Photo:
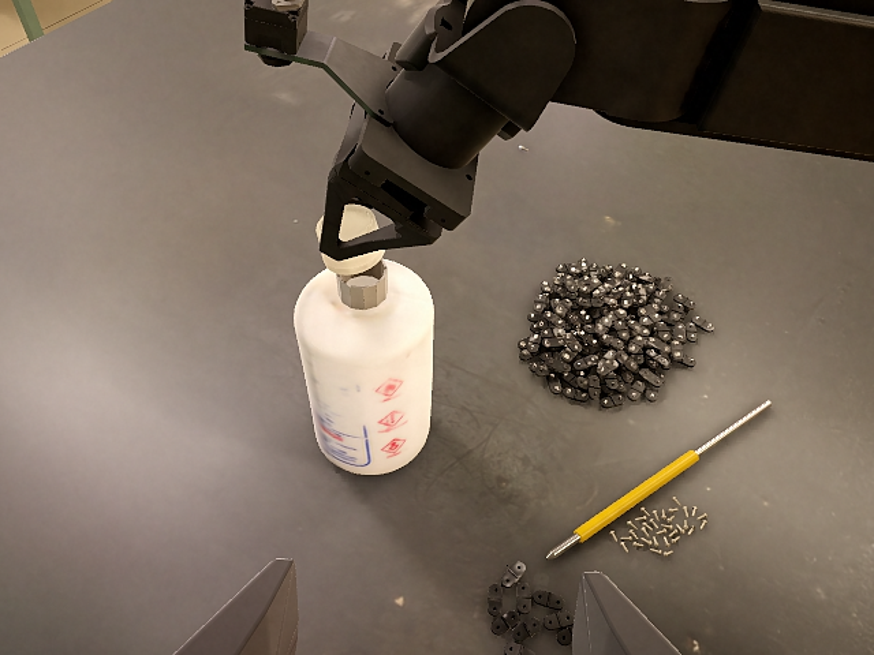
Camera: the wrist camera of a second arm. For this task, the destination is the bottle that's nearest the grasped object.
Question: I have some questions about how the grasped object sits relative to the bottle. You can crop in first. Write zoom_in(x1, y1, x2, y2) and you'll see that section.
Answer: zoom_in(290, 190, 430, 330)
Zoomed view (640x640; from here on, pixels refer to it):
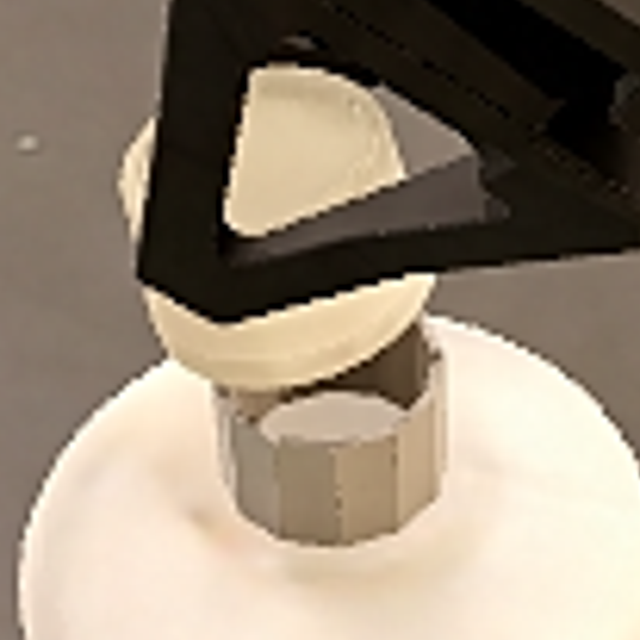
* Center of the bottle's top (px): (328, 363)
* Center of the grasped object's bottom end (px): (296, 290)
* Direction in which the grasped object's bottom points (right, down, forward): [0.14, 0.65, 0.75]
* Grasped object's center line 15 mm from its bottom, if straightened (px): (290, 210)
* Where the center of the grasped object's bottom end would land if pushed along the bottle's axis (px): (298, 322)

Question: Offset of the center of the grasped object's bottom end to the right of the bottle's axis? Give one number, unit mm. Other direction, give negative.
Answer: -3.6

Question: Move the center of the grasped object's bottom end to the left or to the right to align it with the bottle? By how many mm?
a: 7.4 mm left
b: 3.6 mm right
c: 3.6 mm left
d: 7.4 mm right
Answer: b

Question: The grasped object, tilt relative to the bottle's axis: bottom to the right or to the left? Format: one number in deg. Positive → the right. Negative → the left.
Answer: 9.4

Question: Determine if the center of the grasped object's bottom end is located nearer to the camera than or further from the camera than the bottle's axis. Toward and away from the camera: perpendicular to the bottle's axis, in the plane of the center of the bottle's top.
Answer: Further

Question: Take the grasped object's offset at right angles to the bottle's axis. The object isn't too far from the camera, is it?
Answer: Yes, it is.

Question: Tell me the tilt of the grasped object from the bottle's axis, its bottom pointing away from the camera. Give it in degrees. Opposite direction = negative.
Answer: -2.5
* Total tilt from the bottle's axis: 9.7 degrees
